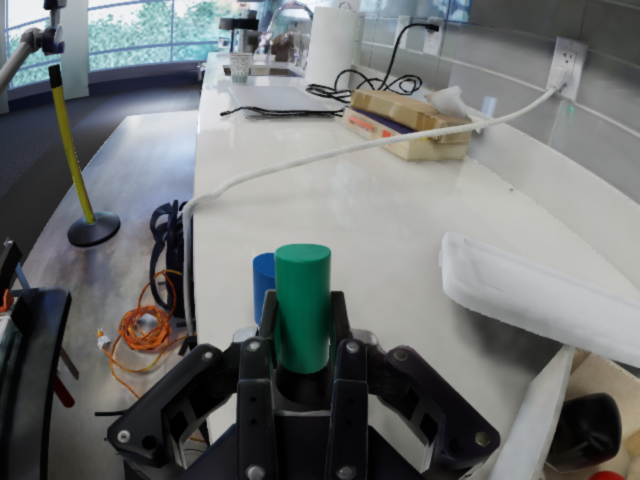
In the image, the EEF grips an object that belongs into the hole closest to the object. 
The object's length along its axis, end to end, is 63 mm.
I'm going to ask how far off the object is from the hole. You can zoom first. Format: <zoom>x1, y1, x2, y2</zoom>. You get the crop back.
<zoom>160, 210, 390, 440</zoom>
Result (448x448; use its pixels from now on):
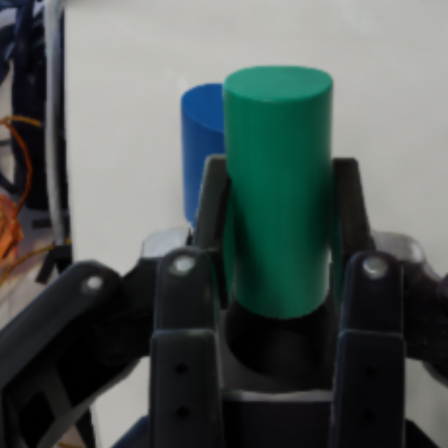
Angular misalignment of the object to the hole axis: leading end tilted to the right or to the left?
Right
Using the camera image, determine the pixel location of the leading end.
(281, 289)
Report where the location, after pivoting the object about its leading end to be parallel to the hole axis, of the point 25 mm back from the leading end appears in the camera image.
(289, 235)
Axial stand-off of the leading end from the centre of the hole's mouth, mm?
16 mm
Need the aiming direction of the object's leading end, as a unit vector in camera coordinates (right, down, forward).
[-0.01, 0.96, 0.28]
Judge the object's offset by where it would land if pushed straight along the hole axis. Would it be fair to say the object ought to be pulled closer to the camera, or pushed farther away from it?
pulled
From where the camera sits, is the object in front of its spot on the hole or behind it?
behind
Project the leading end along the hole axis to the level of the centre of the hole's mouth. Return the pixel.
(277, 318)
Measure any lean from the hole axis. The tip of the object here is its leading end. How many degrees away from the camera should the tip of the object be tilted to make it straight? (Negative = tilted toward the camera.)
18°
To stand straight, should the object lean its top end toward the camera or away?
toward
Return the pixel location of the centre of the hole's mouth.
(278, 329)
